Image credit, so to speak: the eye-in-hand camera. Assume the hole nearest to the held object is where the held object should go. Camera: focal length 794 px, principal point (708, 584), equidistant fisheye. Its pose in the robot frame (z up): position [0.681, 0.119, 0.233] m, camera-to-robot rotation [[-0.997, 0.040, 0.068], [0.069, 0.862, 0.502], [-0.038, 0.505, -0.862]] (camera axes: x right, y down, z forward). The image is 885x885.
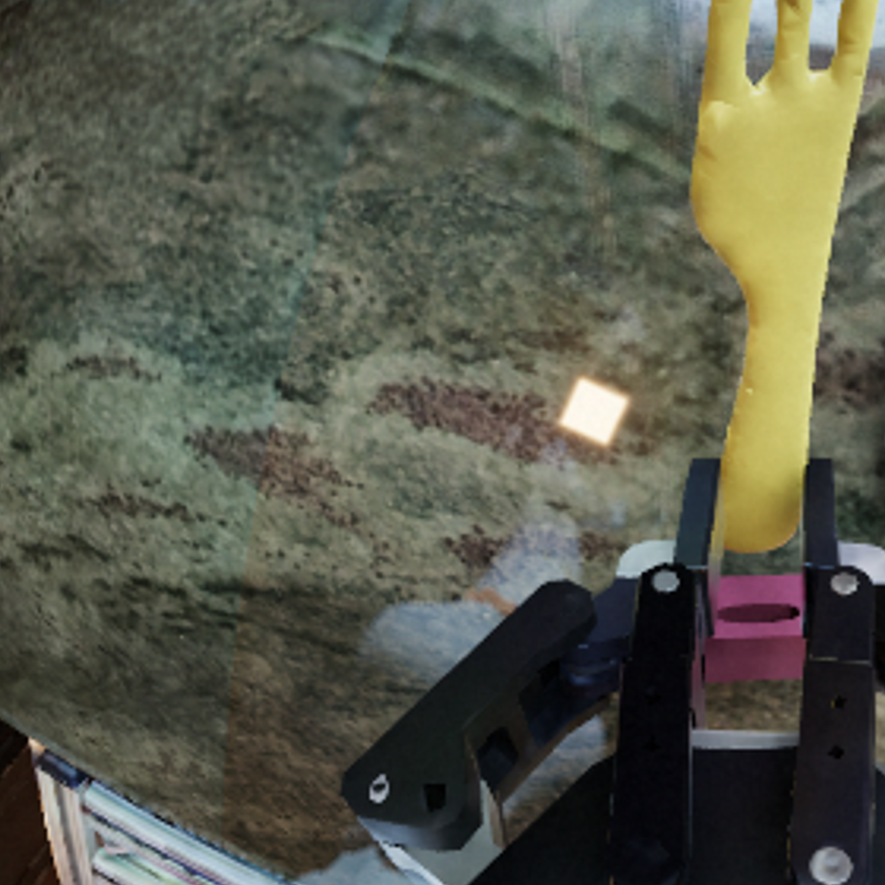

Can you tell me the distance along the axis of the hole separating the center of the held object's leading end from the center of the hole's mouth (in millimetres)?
17.5
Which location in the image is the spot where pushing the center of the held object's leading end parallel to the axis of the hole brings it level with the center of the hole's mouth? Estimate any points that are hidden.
(748, 579)
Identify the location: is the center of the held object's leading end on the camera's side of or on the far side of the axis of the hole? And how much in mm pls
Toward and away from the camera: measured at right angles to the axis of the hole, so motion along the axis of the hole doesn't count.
10.4 mm to the far side
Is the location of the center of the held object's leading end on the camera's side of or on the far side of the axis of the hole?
far side
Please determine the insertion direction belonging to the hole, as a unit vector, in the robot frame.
[0.08, 0.84, -0.54]
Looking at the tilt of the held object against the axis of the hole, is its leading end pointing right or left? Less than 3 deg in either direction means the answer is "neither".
neither
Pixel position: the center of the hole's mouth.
(758, 613)
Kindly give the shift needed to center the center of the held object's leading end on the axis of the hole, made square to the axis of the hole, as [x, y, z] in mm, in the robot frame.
[-2.3, 6.0, 9.0]
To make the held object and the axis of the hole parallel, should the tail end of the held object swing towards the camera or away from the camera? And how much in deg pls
1.9 deg away
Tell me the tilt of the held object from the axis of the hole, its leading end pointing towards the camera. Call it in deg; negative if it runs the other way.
-1.9
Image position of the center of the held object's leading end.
(752, 549)
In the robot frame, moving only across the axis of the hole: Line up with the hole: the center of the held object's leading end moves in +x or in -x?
-x
